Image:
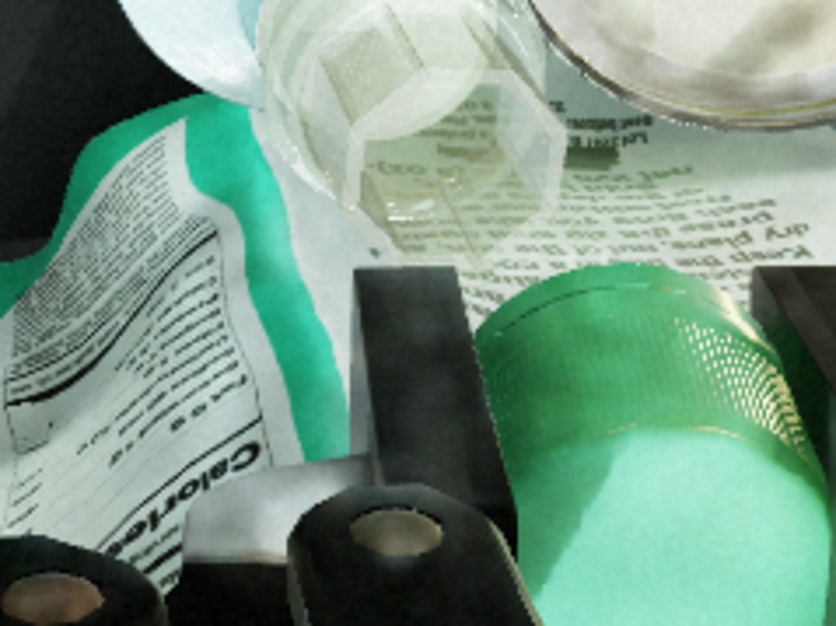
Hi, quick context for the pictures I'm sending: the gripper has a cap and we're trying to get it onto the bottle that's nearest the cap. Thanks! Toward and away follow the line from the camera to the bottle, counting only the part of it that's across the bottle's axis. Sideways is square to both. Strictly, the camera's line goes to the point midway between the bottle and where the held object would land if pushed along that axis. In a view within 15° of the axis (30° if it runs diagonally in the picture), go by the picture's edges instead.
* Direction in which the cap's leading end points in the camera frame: [0.01, -0.37, 0.93]
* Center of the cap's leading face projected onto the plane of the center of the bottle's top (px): (499, 207)
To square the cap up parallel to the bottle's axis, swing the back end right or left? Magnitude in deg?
8.2° right
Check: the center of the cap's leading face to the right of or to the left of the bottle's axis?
Right
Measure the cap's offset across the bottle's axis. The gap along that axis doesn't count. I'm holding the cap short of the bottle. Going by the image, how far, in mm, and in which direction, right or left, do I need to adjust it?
2 mm, left
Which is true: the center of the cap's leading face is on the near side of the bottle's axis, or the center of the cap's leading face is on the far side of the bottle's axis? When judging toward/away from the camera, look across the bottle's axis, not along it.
Far side
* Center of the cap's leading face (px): (613, 410)
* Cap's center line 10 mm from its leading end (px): (635, 491)
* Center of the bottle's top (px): (454, 171)
